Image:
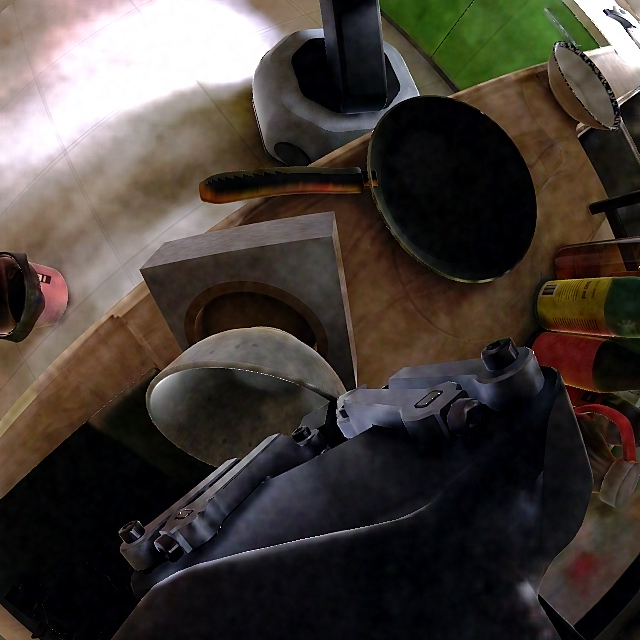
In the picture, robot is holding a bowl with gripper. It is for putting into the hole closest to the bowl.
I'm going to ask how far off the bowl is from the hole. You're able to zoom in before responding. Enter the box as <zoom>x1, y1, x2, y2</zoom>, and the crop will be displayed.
<zoom>150, 190, 440, 480</zoom>
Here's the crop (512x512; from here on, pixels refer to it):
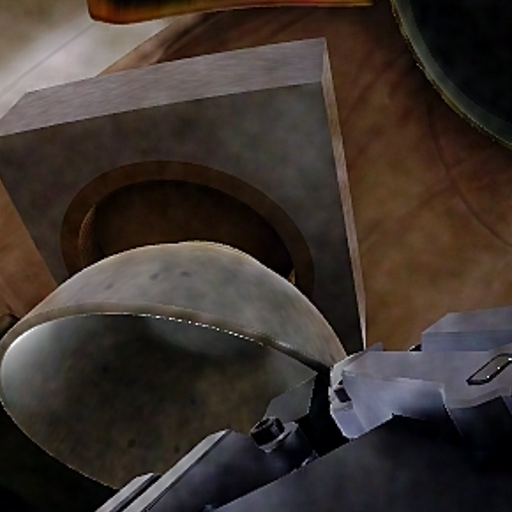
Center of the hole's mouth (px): x=183, y=272
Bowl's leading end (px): x=209, y=294
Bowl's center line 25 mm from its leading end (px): x=196, y=351
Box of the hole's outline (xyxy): [79, 179, 293, 344]
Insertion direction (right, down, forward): [0.07, -0.63, 0.78]
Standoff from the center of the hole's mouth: 22.9 mm
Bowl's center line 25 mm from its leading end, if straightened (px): x=195, y=349
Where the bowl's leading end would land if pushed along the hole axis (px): x=220, y=250
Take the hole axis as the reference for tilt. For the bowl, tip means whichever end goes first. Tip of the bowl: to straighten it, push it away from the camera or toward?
Away
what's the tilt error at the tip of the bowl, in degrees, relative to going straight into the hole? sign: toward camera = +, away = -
+2°
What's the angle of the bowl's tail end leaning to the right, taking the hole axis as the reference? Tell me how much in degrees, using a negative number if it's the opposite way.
1
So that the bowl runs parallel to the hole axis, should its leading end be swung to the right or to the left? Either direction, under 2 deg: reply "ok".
ok
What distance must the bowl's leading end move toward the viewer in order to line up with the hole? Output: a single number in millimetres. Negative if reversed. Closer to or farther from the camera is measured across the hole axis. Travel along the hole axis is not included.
-16.5
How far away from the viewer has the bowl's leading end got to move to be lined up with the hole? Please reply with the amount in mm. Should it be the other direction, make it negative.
16.5
